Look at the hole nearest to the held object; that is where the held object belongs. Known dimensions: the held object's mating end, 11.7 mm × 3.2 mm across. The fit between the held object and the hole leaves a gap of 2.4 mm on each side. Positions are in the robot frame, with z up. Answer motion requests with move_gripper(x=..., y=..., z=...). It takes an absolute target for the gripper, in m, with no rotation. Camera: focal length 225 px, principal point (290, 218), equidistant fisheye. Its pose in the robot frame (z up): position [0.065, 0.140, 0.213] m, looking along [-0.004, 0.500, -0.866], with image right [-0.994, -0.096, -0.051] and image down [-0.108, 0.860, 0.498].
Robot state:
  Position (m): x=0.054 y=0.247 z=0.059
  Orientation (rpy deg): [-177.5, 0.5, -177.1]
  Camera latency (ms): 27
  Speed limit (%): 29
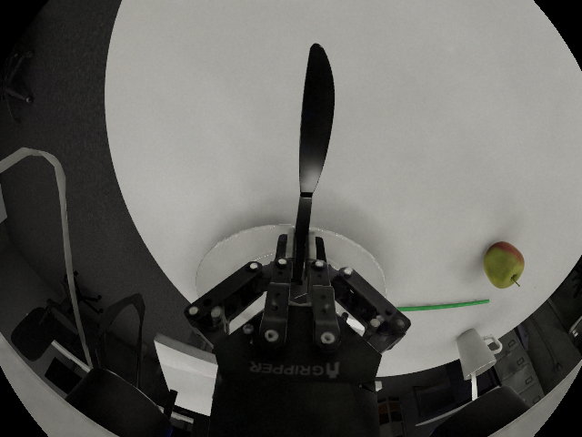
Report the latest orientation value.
[-177.5, 0.5, -177.1]
